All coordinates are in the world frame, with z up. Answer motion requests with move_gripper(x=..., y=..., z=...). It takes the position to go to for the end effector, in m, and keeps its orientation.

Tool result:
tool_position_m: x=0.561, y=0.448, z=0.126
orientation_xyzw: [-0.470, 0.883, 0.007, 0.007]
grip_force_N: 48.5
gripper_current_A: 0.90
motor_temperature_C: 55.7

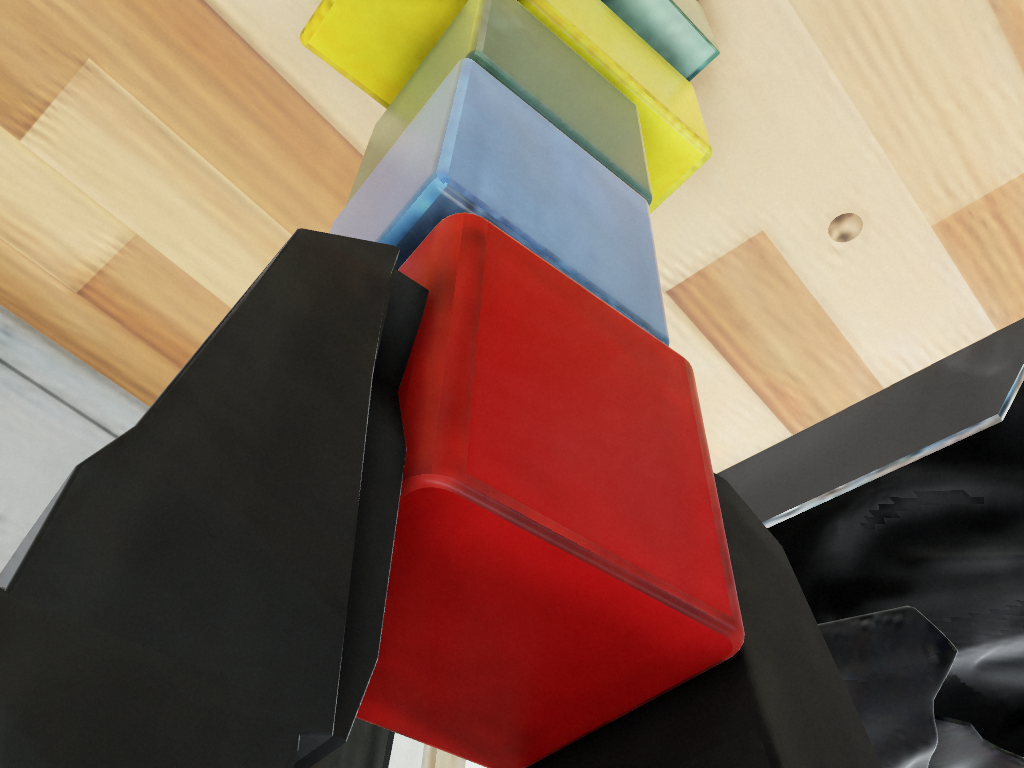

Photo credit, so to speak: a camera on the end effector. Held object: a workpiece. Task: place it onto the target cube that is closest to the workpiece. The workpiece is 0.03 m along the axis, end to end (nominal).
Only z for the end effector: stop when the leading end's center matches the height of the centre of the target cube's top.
move_gripper(x=0.561, y=0.448, z=0.123)
